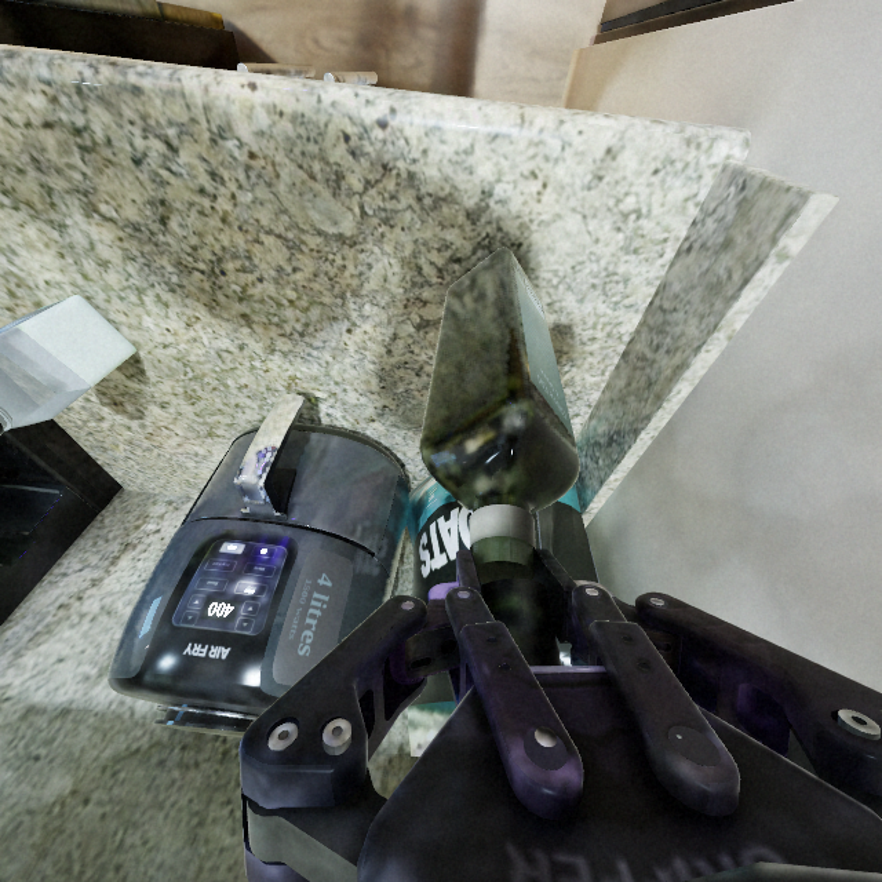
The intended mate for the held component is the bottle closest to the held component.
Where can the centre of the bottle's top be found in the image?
(502, 574)

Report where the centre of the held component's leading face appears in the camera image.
(508, 593)

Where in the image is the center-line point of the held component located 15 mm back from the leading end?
(514, 633)

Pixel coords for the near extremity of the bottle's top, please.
(502, 560)

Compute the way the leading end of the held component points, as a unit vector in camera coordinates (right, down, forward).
[-0.01, -0.72, 0.69]

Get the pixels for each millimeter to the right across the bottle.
2.3

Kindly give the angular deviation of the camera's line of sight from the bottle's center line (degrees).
67 deg

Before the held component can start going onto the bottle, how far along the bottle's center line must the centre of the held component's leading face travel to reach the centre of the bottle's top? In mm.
10 mm

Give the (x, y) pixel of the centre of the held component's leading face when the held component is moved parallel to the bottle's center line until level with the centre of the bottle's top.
(508, 570)

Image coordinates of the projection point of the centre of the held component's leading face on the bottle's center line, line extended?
(503, 596)

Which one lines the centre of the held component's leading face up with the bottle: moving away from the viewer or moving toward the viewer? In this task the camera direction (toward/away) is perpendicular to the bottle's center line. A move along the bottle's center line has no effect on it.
away

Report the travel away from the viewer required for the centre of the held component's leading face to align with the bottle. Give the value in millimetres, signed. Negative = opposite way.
4
